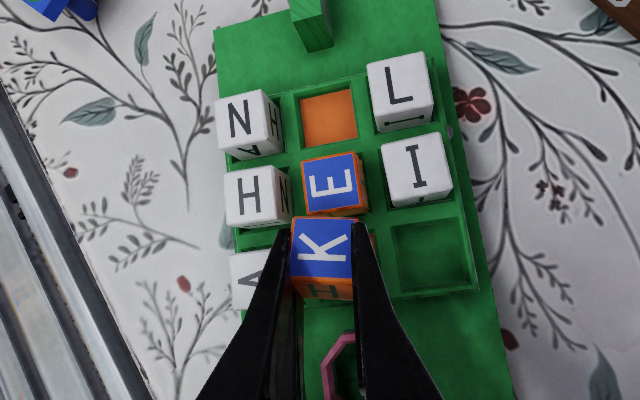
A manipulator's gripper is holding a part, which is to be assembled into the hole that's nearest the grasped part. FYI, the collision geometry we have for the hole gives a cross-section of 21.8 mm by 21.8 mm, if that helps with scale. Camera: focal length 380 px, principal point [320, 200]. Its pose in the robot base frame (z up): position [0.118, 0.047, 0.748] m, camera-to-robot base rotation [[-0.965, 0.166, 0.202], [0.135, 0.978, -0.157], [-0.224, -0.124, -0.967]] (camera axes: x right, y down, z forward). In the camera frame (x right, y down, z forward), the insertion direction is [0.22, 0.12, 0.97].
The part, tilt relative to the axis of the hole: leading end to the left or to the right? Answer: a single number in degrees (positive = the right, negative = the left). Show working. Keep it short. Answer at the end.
Leading end at [329, 269]
20 mm back along its center line: [322, 246]
If it were straight, that would be at [315, 273]
The difference has a component of 6.0 px to the right
At about 3.47 px/mm, that's 6.0 / 3.47 = 1.7 mm
Its tail end leans asin(1.7 / 20) = 5° that way, so its leading end points to the left
Final answer: -5

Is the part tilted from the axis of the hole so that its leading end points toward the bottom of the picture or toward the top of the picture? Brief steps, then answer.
Leading end at [329, 269]
20 mm back along its center line: [322, 246]
If it were straight, that would be at [315, 273]
The difference has a component of 26.6 px toward the top of the picture
At about 3.6 px/mm, that's 26.6 / 3.6 = 7.4 mm
Its tail end leans asin(7.4 / 20) = 22° that way, so its leading end points toward the bottom of the picture
Final answer: down

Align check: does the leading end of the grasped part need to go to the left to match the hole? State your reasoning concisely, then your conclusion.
Leading end at [329, 269], hole at [347, 265]
Gap along the axis ≈ 16.5 mm
Pushed straight in, it lands at [338, 267]
Its miss has a component of 9.6 px to the left
Scale that way ≈ 2.67 px/mm
Offset = 9.6 / 2.67 = 3.6 mm
Final answer: no

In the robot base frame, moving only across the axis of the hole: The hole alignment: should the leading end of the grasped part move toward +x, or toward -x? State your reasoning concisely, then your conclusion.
Move to the right ≈ 3.6 mm, along [-0.99, 0.14, 0.00]
Move toward the bottom of the picture ≈ -0.6 mm, along [0.14, 0.99, 0.00]
x: 3.6 × -0.99 + -0.6 × 0.14 = -3.6 mm
Final answer: -x

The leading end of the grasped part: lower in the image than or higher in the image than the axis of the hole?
lower

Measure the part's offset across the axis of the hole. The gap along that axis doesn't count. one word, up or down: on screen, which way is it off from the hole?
down

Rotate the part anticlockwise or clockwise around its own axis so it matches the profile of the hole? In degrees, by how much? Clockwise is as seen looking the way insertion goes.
anticlockwise, 9°

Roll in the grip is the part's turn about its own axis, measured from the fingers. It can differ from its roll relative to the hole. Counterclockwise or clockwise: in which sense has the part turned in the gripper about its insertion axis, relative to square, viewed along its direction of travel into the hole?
Clockwise

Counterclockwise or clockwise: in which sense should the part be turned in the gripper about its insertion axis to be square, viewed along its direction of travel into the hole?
Counterclockwise

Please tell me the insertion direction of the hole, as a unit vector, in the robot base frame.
[0.00, 0.00, -1.00]

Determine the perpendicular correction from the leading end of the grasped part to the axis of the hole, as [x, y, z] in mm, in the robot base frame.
[-3.7, -0.1, 0.0]

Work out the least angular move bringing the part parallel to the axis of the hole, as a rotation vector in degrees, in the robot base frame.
[-21, 8, 0]

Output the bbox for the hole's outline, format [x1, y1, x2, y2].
[313, 229, 384, 301]

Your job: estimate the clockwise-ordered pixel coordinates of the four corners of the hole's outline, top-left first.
[313, 238], [374, 229], [384, 294], [321, 301]

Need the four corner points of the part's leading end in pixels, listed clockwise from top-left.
[302, 240], [360, 242], [358, 301], [296, 298]

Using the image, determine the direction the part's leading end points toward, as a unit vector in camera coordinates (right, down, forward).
[0.12, 0.48, 0.87]

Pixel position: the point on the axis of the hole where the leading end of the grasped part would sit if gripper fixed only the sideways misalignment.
[340, 267]

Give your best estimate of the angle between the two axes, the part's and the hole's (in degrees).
22°
